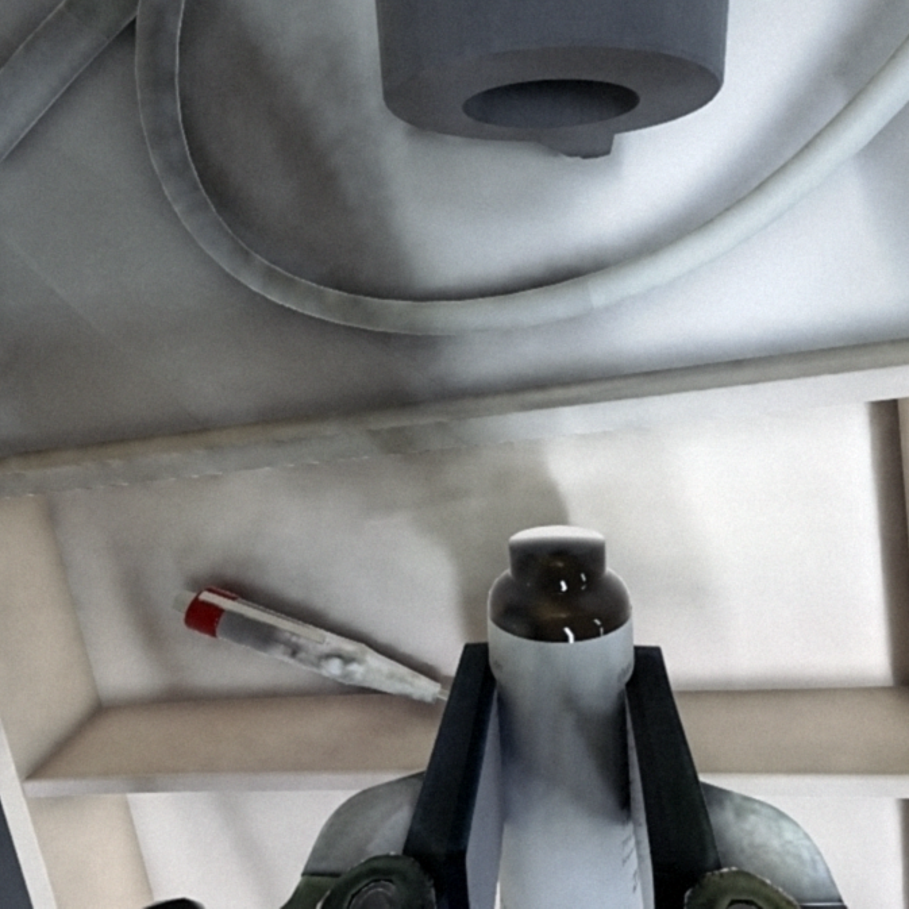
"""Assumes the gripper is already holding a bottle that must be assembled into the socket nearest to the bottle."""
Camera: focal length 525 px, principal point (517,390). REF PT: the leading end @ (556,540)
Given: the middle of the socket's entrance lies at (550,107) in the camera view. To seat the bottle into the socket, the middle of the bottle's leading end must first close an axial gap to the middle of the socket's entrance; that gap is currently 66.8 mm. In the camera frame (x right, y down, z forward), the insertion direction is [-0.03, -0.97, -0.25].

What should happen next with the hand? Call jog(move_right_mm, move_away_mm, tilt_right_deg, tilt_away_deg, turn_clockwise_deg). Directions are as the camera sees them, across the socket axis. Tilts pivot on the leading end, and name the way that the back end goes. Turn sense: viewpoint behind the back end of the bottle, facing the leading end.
jog(-0.3, 7.4, -2, 12, 0)
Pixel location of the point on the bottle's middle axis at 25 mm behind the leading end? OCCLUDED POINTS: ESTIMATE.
(562,687)
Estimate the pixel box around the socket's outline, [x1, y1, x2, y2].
[461, 79, 640, 128]
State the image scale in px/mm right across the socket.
6.8
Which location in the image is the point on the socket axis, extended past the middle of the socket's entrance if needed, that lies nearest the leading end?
(554,518)
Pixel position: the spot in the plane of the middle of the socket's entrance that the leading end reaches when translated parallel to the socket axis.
(552,92)
